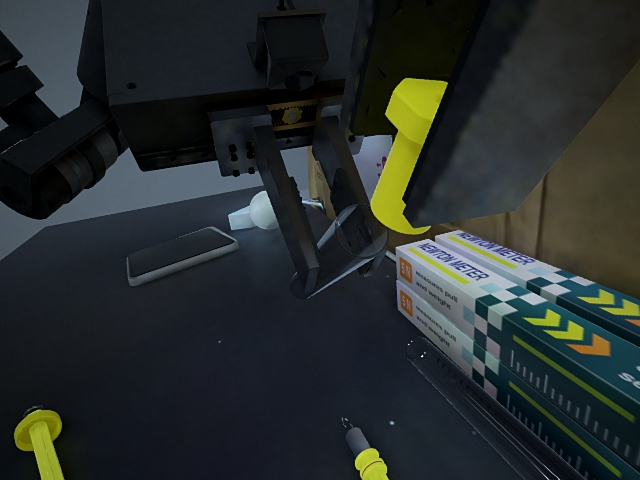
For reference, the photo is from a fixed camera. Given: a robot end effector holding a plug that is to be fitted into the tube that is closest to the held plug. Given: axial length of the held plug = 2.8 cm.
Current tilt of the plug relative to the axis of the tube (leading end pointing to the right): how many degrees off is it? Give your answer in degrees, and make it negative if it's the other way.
-3

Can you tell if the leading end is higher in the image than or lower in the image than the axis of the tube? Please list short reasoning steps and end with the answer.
Leading end at [400, 212], tube at [362, 230]
Gap along the axis ≈ 28.3 mm
Pushed straight in, it lands at [366, 240]
Its miss has a component of 9.6 px toward the bottom of the picture
Scale that way ≈ 2.96 px/mm
Offset = 9.6 / 2.96 = 3.2 mm
Answer: Lower

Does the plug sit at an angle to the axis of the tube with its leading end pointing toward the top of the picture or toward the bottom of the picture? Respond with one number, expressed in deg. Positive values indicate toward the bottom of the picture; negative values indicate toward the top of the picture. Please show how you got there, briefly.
Leading end at [400, 212]
10 mm back along its center line: [416, 180]
If it were straight, that would be at [418, 198]
The difference has a component of 20.6 px toward the top of the picture
At about 4.12 px/mm, that's 20.6 / 4.12 = 5.0 mm
Its rear end leans asin(5.0 / 10) = 30° that way, so its leading end points toward the bottom of the picture
Answer: +30
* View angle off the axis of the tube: 24°
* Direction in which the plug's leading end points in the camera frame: [-0.21, 0.69, 0.69]
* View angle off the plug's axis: 55°
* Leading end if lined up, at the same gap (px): [396, 200]
